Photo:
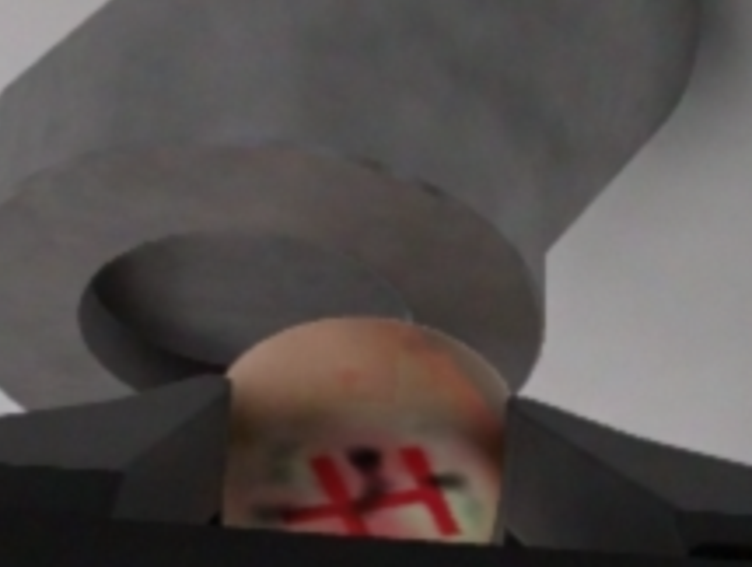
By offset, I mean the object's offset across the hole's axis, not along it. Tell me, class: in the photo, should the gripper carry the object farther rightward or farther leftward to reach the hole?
It should carry it farther leftward.

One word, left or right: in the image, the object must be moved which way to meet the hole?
left

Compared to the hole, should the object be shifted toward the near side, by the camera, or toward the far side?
Toward the far side, 6 mm.

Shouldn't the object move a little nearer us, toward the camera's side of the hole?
No

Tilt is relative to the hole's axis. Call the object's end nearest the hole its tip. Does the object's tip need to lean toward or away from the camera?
It needs to lean toward the camera.
